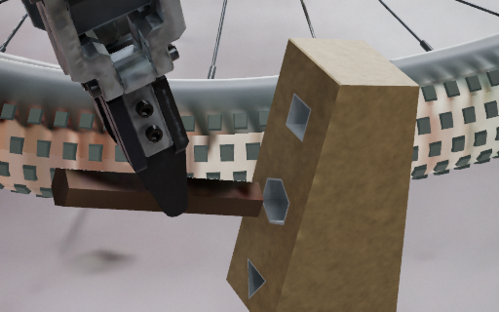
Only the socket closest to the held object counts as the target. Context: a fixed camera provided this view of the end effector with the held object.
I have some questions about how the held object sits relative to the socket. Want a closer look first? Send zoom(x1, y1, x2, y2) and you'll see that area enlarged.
zoom(130, 100, 310, 280)
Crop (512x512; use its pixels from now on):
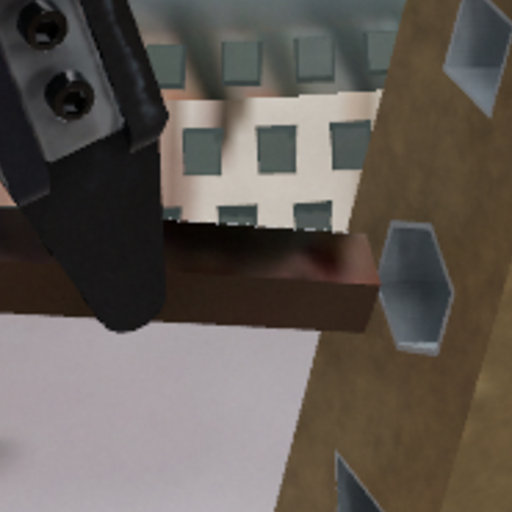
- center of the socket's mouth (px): [414, 287]
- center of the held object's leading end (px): [349, 281]
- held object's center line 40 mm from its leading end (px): [69, 269]
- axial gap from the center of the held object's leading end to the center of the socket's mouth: 8 mm
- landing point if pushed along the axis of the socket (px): [403, 279]
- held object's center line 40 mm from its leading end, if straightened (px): [61, 292]
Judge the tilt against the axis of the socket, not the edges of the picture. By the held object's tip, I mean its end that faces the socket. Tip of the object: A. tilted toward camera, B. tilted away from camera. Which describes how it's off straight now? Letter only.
B
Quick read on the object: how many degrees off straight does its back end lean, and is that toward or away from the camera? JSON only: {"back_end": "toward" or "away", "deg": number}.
{"back_end": "toward", "deg": 3}
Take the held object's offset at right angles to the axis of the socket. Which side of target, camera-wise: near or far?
Far.
